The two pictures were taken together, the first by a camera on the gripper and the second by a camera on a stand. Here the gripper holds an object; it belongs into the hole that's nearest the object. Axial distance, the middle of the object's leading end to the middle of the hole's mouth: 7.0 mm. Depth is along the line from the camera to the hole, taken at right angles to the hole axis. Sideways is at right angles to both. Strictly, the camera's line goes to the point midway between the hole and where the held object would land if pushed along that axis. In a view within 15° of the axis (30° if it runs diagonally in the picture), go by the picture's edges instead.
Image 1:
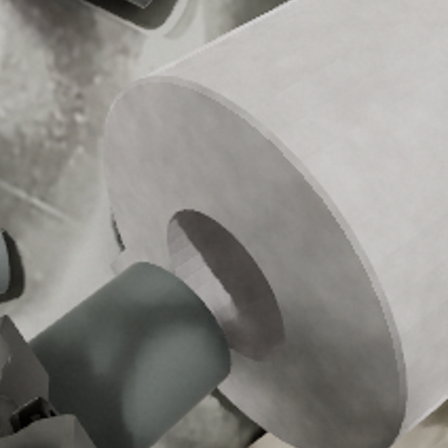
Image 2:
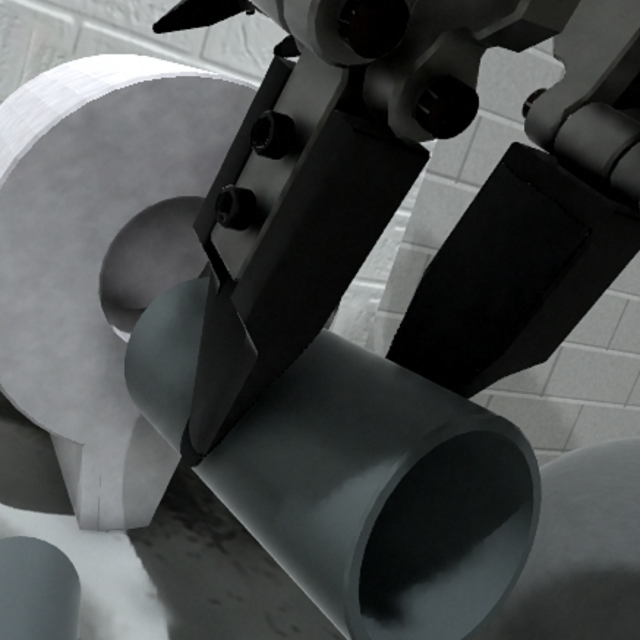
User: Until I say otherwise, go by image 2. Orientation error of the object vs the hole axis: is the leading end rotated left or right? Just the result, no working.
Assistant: left
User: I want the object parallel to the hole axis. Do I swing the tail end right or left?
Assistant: left
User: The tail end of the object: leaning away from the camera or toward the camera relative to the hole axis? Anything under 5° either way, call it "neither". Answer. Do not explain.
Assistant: neither
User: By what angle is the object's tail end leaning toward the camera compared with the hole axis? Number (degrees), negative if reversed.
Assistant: 2
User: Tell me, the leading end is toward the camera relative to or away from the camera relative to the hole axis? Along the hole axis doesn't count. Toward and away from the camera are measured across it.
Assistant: away
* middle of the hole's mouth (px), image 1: [220, 288]
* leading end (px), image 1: [175, 323]
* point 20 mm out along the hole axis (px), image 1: [141, 341]
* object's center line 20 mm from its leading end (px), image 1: [109, 378]
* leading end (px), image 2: [198, 353]
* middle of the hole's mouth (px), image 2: [182, 277]
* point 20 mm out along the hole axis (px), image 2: [219, 317]
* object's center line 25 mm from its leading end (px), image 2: [262, 401]
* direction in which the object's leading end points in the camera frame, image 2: [-0.47, -0.16, 0.87]
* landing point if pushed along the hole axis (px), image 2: [186, 338]
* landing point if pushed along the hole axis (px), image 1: [200, 306]
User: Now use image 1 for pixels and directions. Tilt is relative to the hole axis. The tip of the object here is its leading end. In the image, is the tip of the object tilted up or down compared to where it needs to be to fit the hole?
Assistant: up
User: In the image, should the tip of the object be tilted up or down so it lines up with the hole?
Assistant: down
